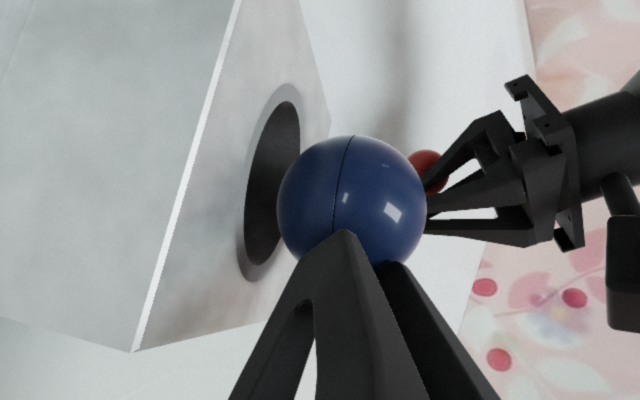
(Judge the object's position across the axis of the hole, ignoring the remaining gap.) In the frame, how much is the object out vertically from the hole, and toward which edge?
3.9 mm, toward the bottom edge
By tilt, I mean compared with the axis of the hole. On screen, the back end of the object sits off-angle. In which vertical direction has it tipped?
Up
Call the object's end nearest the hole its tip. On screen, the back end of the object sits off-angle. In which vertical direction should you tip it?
Down
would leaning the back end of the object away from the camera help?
yes
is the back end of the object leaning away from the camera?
no
